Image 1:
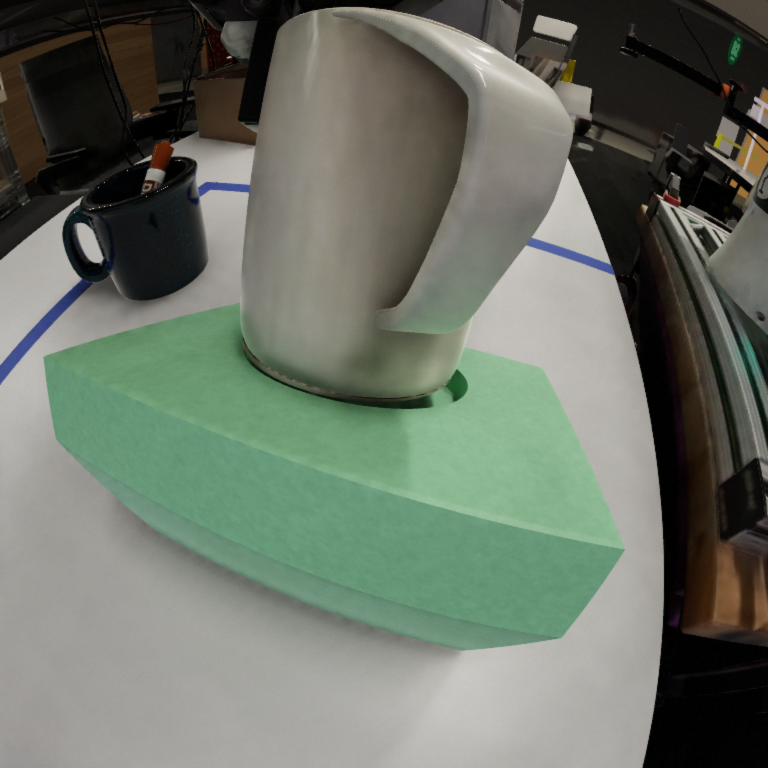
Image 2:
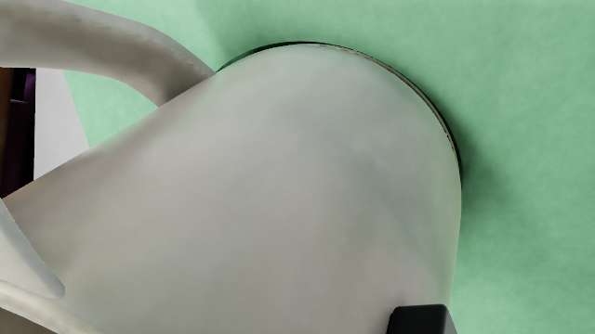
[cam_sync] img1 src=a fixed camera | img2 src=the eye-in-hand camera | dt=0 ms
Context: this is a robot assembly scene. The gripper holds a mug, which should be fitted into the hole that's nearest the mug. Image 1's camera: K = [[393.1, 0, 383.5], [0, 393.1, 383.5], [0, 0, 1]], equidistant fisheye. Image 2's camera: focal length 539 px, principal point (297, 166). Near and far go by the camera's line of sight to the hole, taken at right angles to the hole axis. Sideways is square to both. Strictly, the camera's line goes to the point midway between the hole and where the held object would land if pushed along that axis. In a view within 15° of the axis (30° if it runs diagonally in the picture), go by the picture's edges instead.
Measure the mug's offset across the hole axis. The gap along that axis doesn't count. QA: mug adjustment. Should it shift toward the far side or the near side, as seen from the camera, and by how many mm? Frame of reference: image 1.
Far side, 2.6 mm
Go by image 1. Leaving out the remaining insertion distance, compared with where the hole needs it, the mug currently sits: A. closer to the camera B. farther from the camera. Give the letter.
A
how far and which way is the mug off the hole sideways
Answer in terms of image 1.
3.8 mm left
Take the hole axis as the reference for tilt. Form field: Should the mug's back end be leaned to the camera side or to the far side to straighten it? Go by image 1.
The back end should be leaned 7° to the far side.
